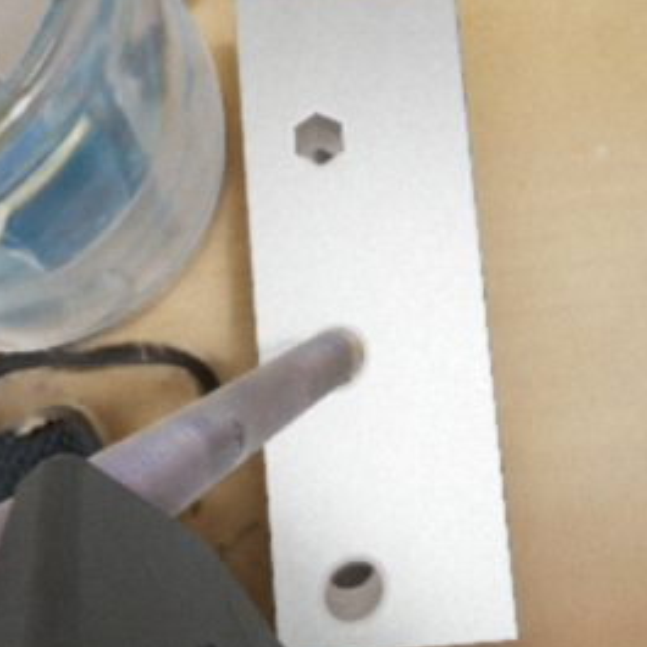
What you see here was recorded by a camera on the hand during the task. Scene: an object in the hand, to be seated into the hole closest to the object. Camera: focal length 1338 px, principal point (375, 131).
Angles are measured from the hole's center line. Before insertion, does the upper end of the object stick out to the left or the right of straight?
left
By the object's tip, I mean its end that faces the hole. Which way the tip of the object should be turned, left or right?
It should be turned to the left.
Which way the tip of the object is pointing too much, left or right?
It points too much to the right.
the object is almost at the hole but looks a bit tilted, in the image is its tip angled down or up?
its tip is angled up.
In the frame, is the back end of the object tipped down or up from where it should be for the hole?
down
